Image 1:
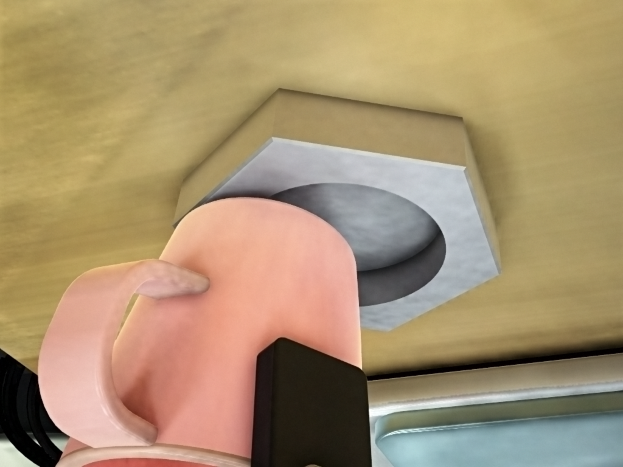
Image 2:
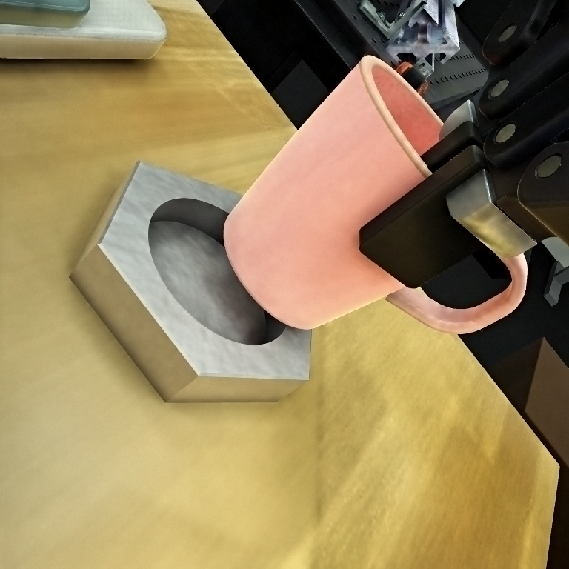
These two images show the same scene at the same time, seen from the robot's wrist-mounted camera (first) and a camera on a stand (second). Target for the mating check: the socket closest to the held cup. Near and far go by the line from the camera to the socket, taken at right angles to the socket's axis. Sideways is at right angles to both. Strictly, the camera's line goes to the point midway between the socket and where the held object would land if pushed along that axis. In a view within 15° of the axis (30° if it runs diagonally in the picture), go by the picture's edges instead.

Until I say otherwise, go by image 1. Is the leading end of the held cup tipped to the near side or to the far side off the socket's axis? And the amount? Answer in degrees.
Far side, 0.4°
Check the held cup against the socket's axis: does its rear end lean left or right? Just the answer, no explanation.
Left
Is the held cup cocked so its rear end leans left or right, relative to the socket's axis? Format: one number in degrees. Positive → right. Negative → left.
-4.1
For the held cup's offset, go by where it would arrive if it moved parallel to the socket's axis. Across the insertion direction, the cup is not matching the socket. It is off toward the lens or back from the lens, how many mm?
Toward the lens, 1.3 mm.
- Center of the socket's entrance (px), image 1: (339, 251)
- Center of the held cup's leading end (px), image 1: (265, 254)
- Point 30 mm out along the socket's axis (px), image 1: (333, 353)
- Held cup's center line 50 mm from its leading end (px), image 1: (224, 438)
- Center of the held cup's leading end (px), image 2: (274, 269)
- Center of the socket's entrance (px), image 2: (224, 268)
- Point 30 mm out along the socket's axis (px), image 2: (286, 210)
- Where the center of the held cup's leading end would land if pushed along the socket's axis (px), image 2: (267, 276)
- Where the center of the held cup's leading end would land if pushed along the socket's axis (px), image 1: (267, 242)
